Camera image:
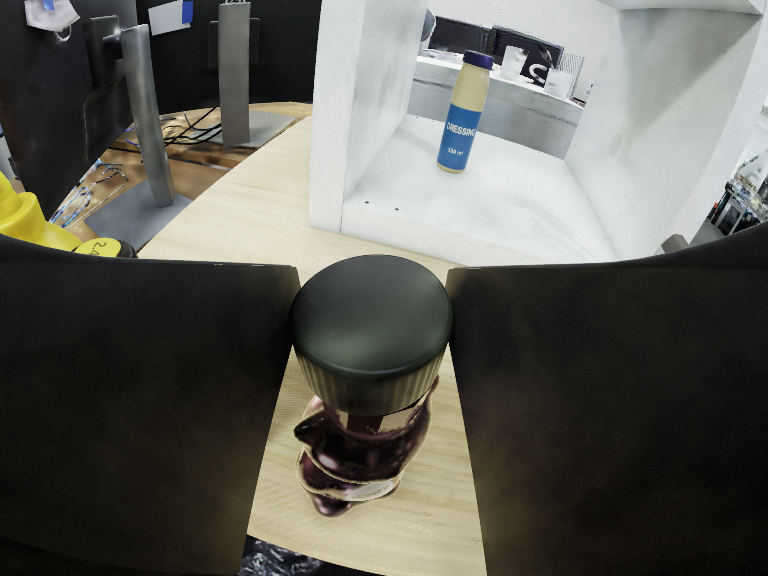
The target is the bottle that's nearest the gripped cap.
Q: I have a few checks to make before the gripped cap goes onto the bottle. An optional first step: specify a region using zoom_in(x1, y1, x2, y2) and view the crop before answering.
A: zoom_in(250, 260, 490, 500)
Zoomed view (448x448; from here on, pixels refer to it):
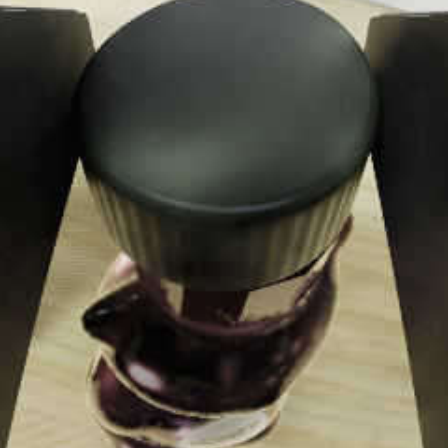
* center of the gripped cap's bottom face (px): (225, 167)
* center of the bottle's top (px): (236, 188)
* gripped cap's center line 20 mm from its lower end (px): (222, 81)
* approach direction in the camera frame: [-0.14, 0.70, 0.70]
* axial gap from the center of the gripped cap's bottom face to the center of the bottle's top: 5 mm
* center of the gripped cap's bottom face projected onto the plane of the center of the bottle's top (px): (221, 187)
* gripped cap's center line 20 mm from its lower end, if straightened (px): (244, 74)

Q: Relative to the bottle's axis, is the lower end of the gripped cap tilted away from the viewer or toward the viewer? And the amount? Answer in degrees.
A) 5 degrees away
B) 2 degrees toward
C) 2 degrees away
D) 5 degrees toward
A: A

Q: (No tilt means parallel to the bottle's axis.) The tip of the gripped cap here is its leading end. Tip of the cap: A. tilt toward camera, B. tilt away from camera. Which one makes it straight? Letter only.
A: A

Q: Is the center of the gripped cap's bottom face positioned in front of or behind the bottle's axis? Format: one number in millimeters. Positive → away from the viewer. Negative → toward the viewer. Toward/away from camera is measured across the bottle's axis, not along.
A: 0

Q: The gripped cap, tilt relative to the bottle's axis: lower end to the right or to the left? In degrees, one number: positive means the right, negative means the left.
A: +7

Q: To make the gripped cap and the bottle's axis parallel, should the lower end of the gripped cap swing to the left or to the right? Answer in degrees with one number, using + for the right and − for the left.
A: -7
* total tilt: 8 degrees
